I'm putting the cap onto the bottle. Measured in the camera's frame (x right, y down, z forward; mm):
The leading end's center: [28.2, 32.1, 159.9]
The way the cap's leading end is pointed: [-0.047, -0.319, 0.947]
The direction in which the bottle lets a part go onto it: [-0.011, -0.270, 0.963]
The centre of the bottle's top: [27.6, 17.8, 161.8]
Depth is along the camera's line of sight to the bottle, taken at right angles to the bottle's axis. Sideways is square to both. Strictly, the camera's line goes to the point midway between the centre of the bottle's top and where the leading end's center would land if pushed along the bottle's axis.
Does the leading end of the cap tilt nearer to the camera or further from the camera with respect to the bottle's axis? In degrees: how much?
4° nearer

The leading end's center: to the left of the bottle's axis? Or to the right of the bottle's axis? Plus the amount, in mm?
5 mm left

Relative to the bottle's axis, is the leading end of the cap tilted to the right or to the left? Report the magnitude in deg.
1° left

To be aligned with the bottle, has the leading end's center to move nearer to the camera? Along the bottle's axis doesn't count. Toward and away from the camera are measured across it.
Yes
